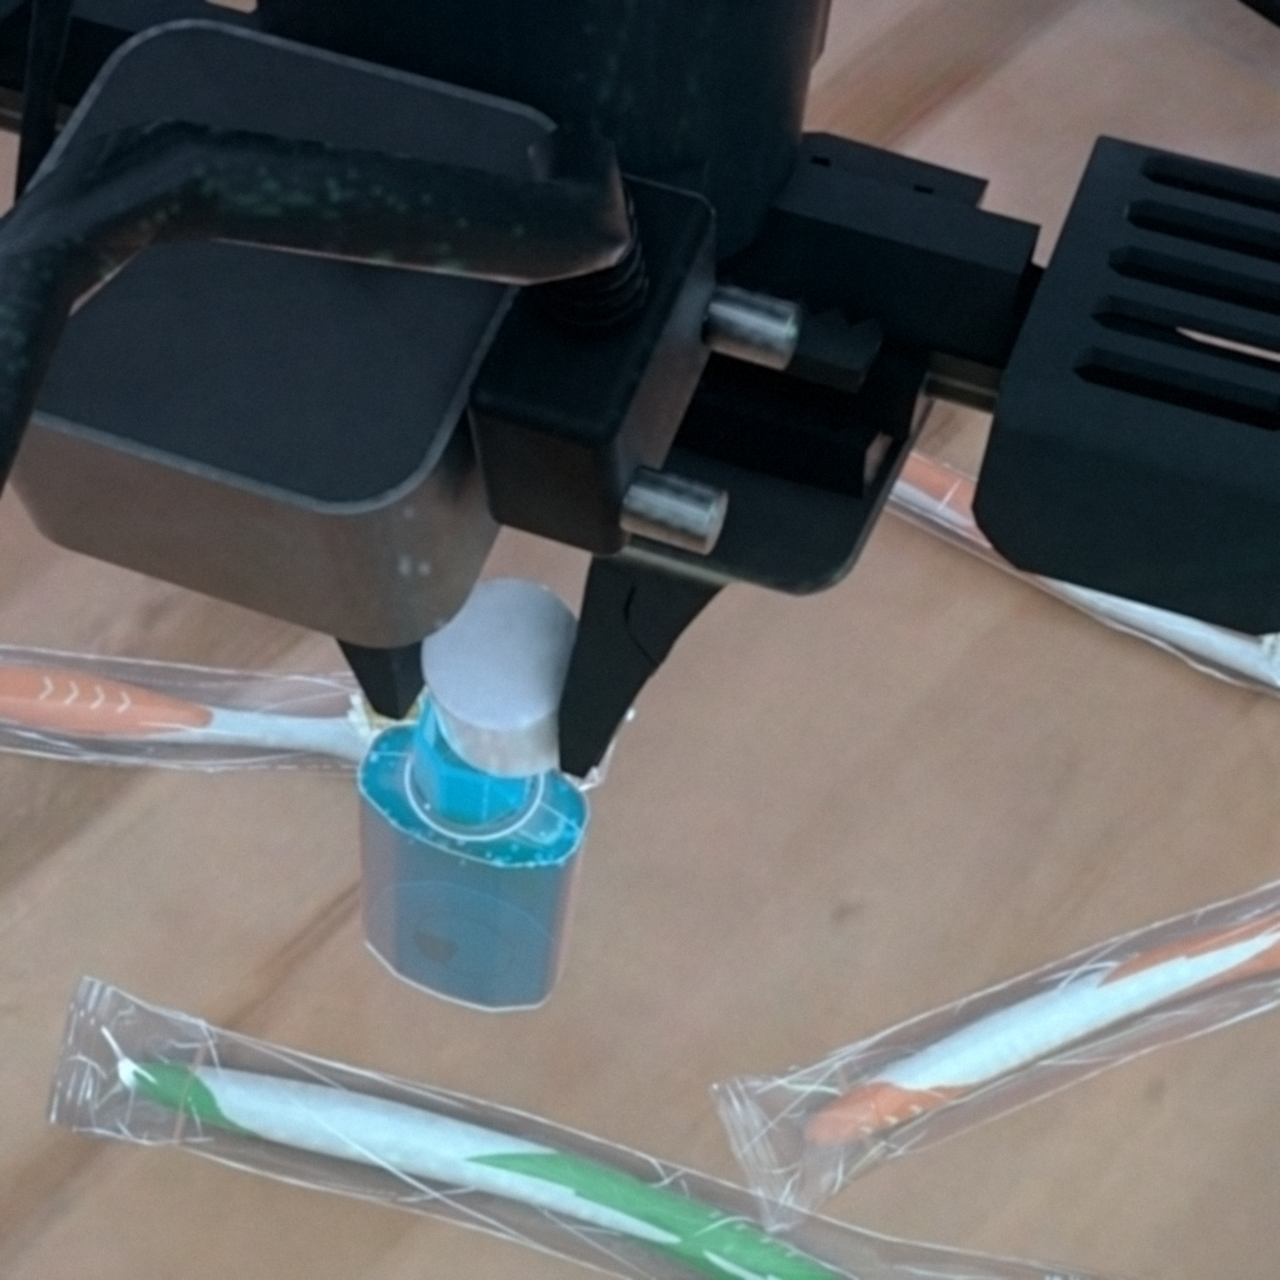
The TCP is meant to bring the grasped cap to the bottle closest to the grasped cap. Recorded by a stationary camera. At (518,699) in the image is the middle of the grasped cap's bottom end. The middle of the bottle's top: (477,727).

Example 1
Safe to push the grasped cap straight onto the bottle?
Not yet. Tilt the grasped cap's back end 9° right and 8° away from the camera, pivoting on its leading end. Shift the grasped cap 5.5 mm left and 2.0 mm toward the camera. Then guide it straight on.
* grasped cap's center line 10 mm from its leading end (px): (510,674)
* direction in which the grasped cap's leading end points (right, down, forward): [0.06, 0.37, 0.93]
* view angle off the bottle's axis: 27°
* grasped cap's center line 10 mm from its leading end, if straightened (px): (521,665)
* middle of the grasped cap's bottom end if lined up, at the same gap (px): (478,709)
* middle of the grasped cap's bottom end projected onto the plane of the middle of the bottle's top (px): (516,717)
